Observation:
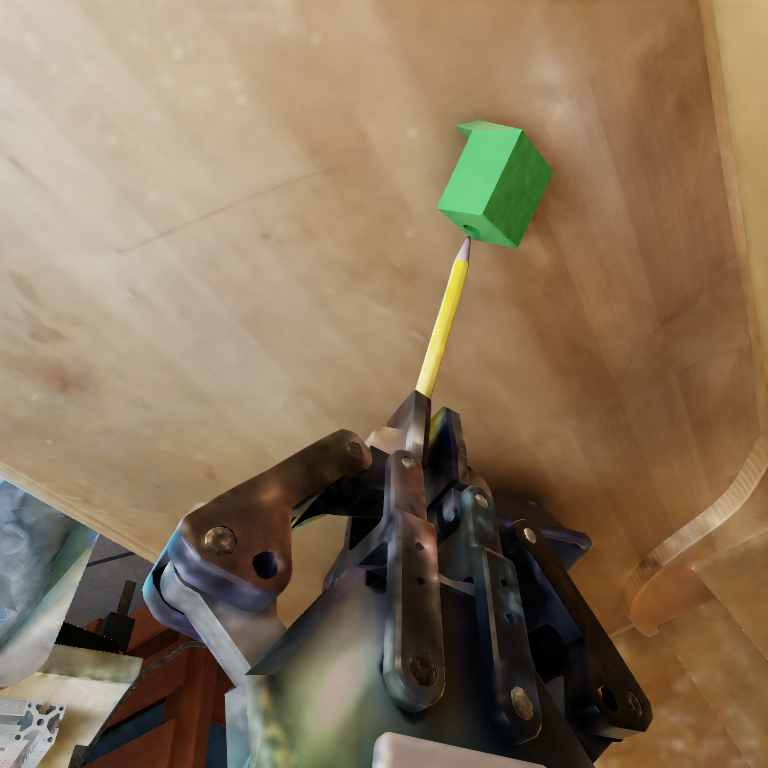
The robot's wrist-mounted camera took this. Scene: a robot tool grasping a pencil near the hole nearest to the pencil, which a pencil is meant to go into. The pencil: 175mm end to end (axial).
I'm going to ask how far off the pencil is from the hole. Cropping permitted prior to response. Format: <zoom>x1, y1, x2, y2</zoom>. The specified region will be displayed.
<zoom>420, 190, 520, 290</zoom>
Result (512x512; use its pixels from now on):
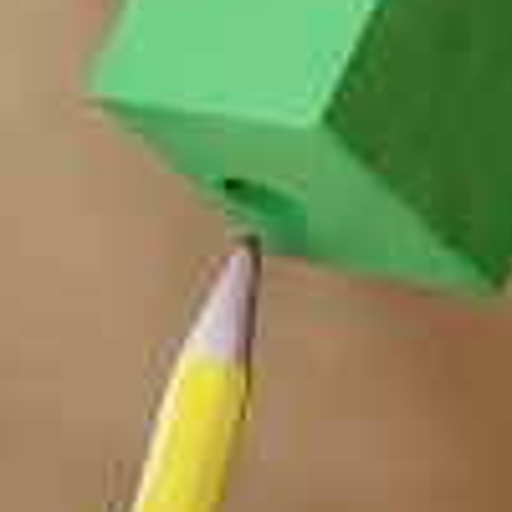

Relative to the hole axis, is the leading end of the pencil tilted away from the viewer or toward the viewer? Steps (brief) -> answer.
If it were straight, the pencil would be seen about 76° from end-on
It's seen about 51° from end-on
Its back end leans 76 - 51 = 25° toward the viewer, so its leading end points away from the viewer
=> away

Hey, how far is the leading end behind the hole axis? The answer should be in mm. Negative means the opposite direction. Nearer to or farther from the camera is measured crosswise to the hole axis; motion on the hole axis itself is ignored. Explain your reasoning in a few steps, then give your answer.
Leading end at (251, 240), hole at (264, 200)
Gap along the axis ≈ 2.2 mm
Pushed straight in, it lands at (262, 217)
Its miss has a component of 15.8 px away from the viewer
Scale that way ≈ 3.08 px/mm
Offset = 15.8 / 3.08 = 5.1 mm
=> 5.1

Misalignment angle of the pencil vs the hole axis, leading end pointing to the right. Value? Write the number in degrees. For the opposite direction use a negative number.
-7
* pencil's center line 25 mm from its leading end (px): (183, 462)
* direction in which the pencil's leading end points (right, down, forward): [0.30, -0.89, 0.33]
